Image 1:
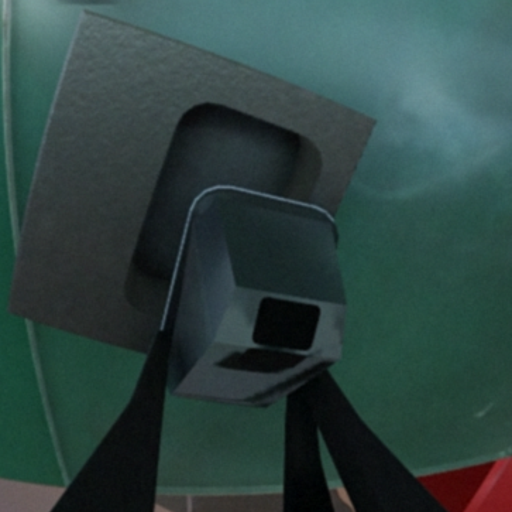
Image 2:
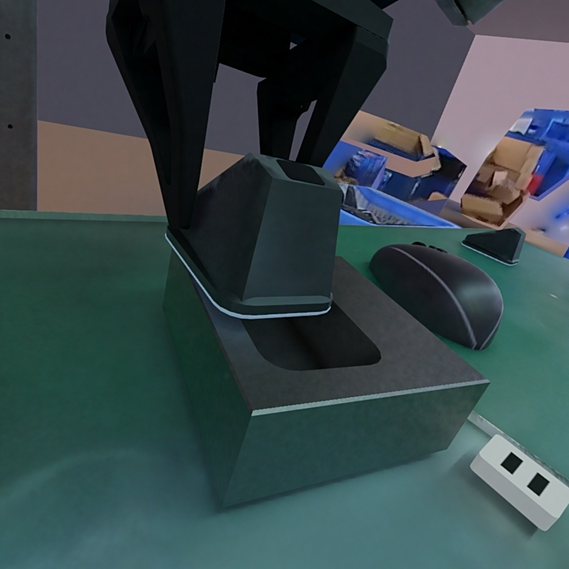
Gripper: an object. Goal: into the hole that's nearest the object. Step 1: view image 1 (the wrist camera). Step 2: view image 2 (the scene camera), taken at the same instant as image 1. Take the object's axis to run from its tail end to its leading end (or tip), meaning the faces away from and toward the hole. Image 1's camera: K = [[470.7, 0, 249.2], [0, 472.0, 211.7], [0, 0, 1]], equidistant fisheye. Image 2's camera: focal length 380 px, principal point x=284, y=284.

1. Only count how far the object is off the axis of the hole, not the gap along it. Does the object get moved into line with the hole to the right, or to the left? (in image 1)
left

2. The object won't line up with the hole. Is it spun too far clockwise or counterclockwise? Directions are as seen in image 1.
It's spun 6° too far counterclockwise.

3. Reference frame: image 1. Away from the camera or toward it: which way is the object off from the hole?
away

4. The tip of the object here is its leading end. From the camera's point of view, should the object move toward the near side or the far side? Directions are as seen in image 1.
Toward the near side.
